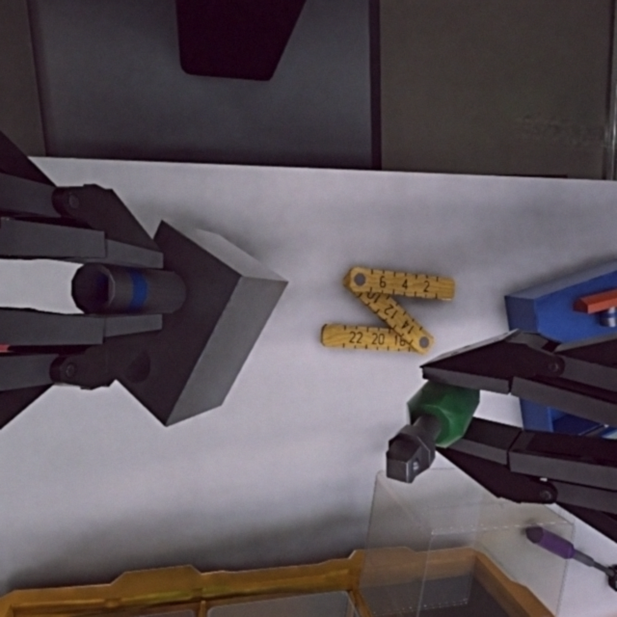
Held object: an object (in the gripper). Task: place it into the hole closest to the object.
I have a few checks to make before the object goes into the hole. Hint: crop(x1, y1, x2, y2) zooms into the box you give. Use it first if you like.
crop(40, 160, 280, 400)
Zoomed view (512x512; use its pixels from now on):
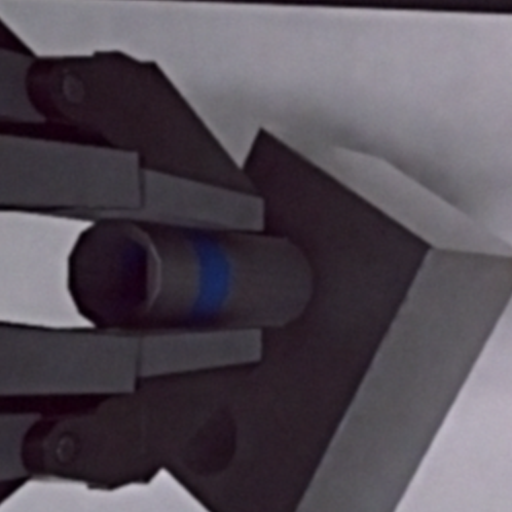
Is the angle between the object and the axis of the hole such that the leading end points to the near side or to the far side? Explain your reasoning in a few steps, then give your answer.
If it were straight, the object would be seen about 43° from end-on
It's seen about 34° from end-on
Its back end leans 43 - 34 = 9° to the near side, so its leading end points to the far side
Answer: far side
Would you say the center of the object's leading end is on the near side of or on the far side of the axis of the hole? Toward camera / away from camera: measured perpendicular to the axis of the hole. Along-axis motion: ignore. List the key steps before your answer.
Leading end at (274, 281), hole at (276, 282)
Gap along the axis ≈ 3.2 mm
Pushed straight in, it lands at (285, 282)
Its miss has a component of 8.5 px to the near side
Scale that way ≈ 3.42 px/mm
Offset = 8.5 / 3.42 = 2.5 mm
Answer: near side
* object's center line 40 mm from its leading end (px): (138, 275)
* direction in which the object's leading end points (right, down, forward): [0.25, -0.01, 0.97]
